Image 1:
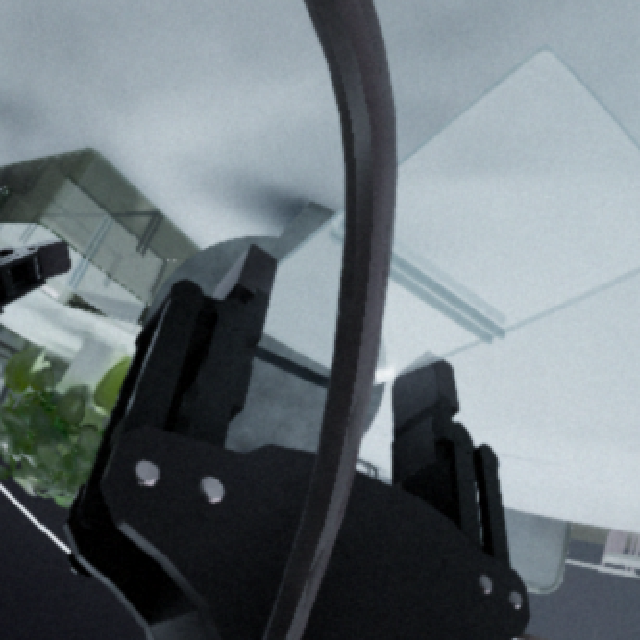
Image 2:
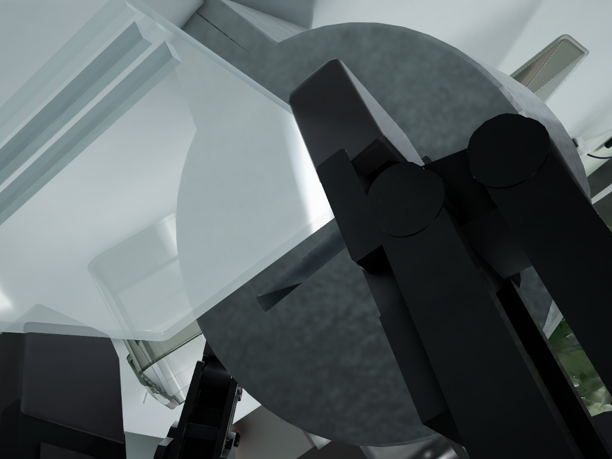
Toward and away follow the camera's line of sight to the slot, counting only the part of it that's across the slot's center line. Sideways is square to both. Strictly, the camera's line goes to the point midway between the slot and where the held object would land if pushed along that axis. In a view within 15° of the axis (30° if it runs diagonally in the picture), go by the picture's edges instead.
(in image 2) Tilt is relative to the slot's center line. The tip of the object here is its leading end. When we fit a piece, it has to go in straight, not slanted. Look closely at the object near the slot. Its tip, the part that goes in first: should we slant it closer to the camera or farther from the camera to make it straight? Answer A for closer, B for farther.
A
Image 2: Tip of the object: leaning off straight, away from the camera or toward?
Away
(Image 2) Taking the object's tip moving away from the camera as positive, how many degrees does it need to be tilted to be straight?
-4°
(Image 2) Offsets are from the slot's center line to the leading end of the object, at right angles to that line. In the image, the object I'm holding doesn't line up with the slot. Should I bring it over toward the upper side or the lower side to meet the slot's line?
upper
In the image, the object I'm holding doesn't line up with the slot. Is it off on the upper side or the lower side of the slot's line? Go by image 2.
lower
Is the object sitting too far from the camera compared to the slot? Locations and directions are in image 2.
No
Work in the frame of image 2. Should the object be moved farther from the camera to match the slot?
Yes
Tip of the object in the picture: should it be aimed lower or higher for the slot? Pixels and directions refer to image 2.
higher
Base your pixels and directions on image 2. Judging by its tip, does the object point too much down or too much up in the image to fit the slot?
down
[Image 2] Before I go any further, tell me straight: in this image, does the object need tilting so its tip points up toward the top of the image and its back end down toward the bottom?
Yes
